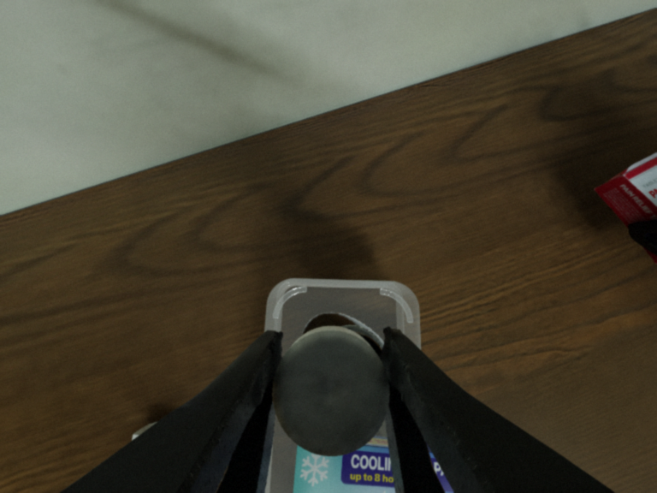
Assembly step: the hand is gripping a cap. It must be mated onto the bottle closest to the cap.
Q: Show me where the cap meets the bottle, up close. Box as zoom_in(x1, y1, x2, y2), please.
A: zoom_in(250, 280, 440, 470)
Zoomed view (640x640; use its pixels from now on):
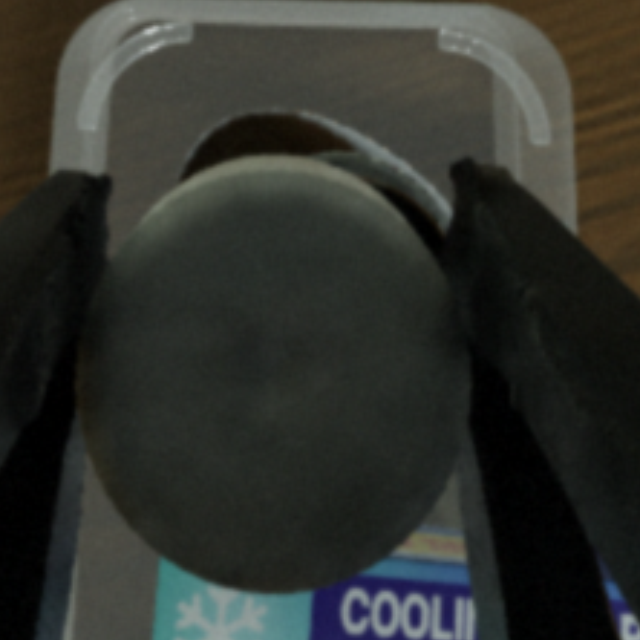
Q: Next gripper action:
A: Swing the cap's rear end 2 degrees up in the image, pivoting on its leading end. Shift the cap 8 mm right. Then slide it straight on.
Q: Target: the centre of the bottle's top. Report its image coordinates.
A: [348, 298]
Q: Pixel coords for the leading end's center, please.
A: [274, 331]
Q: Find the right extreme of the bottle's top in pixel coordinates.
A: [465, 298]
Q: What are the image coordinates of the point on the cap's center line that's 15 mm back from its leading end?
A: [273, 377]
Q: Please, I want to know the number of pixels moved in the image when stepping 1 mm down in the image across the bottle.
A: 9.9
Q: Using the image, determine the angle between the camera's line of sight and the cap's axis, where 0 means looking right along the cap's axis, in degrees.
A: 12 degrees
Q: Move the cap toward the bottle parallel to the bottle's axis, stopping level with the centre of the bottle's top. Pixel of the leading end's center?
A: [275, 295]
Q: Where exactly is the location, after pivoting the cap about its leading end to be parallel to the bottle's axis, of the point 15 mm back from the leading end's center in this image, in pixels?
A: [273, 369]
